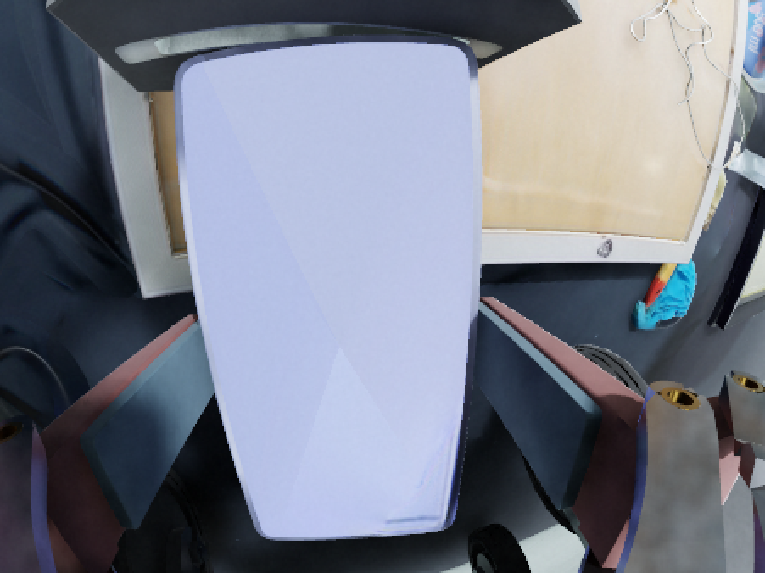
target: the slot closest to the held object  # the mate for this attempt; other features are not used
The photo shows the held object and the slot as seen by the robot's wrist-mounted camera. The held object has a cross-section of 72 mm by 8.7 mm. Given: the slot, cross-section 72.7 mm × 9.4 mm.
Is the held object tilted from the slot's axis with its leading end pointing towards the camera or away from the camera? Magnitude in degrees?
Towards, 2.0 degrees

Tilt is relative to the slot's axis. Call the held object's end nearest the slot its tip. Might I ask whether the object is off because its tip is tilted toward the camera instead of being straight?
Yes

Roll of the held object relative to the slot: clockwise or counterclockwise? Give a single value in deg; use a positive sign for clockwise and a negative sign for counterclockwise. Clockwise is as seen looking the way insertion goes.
-12.1

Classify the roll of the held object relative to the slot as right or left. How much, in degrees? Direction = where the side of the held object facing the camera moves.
Left, 12.1 degrees

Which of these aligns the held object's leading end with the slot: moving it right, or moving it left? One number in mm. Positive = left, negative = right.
0.7

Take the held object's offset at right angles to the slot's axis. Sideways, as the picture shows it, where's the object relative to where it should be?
Too far right

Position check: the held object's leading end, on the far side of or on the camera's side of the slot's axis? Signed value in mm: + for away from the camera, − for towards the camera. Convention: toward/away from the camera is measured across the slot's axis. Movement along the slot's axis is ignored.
4.0
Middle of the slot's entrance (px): [319, 32]
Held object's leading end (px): [322, 40]
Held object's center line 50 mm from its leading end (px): [332, 239]
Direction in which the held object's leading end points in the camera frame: [-0.04, -0.91, -0.40]
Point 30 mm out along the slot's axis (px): [324, 152]

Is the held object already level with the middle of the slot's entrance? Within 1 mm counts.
Yes
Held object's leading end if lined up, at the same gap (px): [319, 34]
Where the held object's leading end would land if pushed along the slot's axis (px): [322, 39]
